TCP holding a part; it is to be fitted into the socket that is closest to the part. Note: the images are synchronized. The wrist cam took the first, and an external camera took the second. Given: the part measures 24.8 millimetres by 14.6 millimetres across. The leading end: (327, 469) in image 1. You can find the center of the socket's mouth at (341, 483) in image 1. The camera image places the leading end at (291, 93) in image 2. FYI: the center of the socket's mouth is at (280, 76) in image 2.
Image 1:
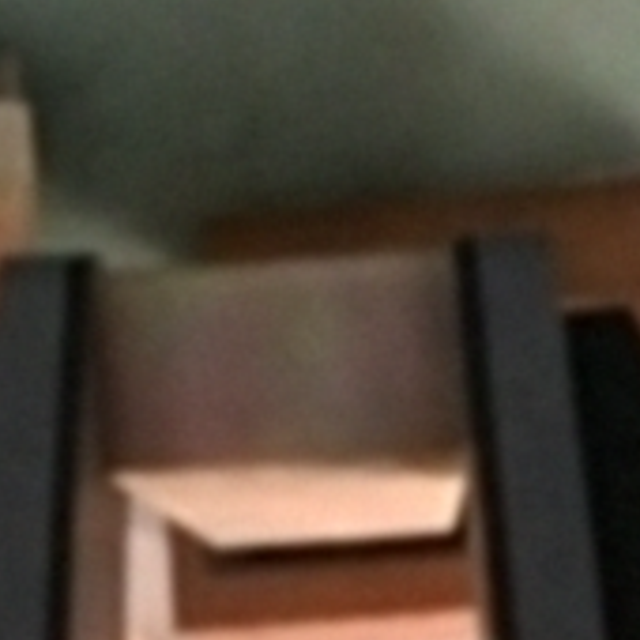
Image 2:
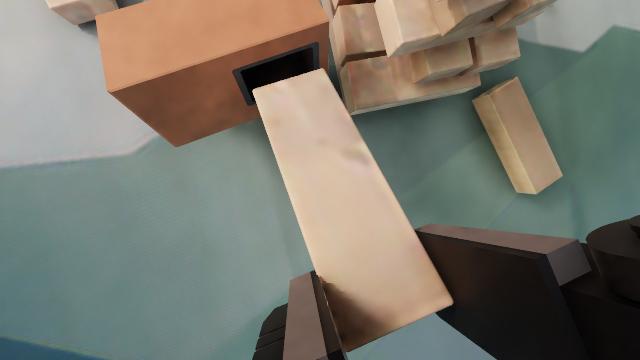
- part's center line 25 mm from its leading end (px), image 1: (315, 443)
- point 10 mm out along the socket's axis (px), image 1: (333, 465)
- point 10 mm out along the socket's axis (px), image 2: (290, 96)
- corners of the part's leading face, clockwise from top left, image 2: (251, 88), (323, 66), (324, 98), (262, 118)
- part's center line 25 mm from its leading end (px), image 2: (316, 149)
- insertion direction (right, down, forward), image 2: [-0.39, -0.86, 0.32]
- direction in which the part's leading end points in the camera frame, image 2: [-0.36, -0.84, 0.42]
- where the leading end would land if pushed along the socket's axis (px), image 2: (282, 75)
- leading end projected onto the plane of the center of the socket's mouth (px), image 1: (334, 485)

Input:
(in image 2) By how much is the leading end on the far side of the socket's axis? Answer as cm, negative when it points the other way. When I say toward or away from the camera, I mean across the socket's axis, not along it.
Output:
-0.01

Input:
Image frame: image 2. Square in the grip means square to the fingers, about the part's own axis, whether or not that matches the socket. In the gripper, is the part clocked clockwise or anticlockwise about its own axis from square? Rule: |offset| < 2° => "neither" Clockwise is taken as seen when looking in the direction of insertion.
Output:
neither

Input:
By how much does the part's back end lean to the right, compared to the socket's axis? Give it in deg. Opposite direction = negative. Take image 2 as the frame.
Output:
-1

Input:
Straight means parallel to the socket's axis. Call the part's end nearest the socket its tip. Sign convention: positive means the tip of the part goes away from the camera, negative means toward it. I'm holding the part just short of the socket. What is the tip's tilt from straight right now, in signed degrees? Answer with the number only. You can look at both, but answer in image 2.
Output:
6

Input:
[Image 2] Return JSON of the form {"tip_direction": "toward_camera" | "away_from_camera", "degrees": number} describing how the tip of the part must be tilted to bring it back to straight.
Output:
{"tip_direction": "toward_camera", "degrees": 6}
